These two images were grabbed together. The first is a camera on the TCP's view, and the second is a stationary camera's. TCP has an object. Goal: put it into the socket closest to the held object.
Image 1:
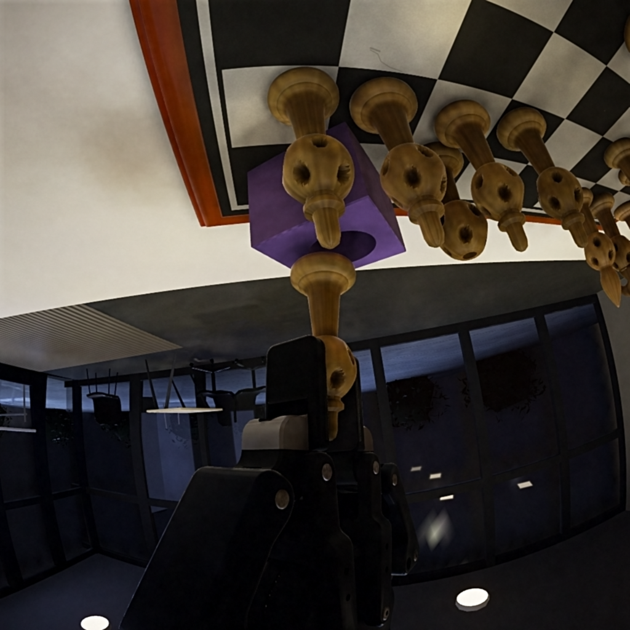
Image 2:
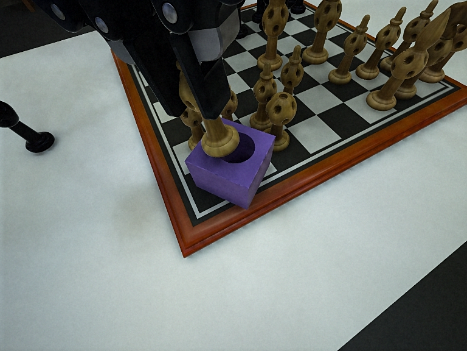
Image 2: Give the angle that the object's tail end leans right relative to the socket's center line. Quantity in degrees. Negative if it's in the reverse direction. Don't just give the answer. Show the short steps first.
Leading end at (221, 143)
20 mm back along its center line: (212, 121)
If it were straight, that would be at (218, 122)
The difference has a component of 5.5 px left
At about 1.6 px/mm, that's 5.5 / 1.6 = 3.4 mm
Its tail end leans asin(3.4 / 20) = 10° that way, so its leading end points right
So: -10

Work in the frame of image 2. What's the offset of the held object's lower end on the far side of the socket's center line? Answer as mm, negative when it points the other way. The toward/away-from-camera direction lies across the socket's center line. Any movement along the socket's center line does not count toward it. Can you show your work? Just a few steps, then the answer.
Image 2: leading end at (221, 143), socket at (235, 146)
Image 1: leading end at (322, 269), socket at (342, 249)
Let g be the gap along the axis, d the offset away from image 2's camera, and s the offset to the right in image 2
s ≈ -10.0 mm
In image 2 it looks 3.2 mm out along the axis: 0.62 g + 0.78 d + 0.04 s = 3.2
In image 1 it looks 6.8 mm out along the axis: 0.88 g - 0.37 d + 0.28 s = 6.8
Solving: g = 9.6 mm, d = -3.0 mm
So: -3.0

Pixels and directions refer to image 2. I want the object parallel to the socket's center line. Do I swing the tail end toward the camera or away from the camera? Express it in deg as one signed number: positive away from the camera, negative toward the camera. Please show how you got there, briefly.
Leading end at (221, 143)
20 mm back along its center line: (212, 121)
If it were straight, that would be at (218, 122)
The difference has a component of 1.8 px away from the camera
At about 1.15 px/mm, that's 1.8 / 1.15 = 1.6 mm
Its tail end leans asin(1.6 / 20) = 5° that way, so its leading end points toward the camera
So: -5

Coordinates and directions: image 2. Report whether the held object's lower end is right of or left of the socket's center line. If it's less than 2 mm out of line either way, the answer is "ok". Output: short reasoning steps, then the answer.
Leading end at (221, 143), socket at (235, 146)
Gap along the axis ≈ 9.7 mm
Pushed straight in, it lands at (222, 151)
Its miss has a component of 13.1 px left
Scale that way ≈ 1.31 px/mm
Offset = 13.1 / 1.31 = 10.0 mm
So: left
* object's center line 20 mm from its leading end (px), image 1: (324, 312)
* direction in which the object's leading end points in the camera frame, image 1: [-0.02, -0.90, 0.44]
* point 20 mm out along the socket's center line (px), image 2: (234, 128)
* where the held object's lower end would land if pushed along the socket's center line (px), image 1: (319, 249)

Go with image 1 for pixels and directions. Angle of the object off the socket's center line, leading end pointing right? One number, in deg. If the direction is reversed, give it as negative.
6
